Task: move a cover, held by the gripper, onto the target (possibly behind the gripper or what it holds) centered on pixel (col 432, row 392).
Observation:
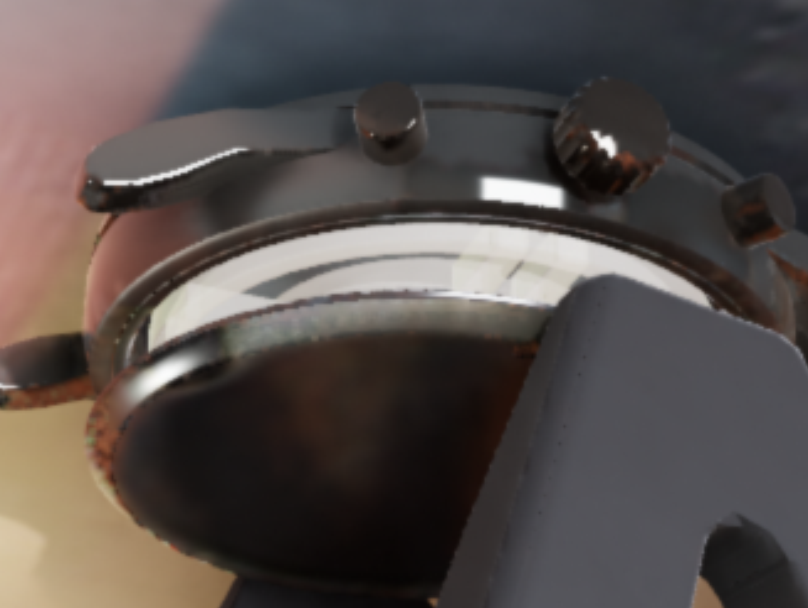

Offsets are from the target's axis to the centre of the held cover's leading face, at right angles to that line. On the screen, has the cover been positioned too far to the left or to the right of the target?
It has been positioned too far to the left.
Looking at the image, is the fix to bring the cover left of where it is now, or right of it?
The fix is to bring it right.
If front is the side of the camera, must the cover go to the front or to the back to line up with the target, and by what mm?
To the back, 3.7 mm.
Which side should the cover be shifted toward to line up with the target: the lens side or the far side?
the far side
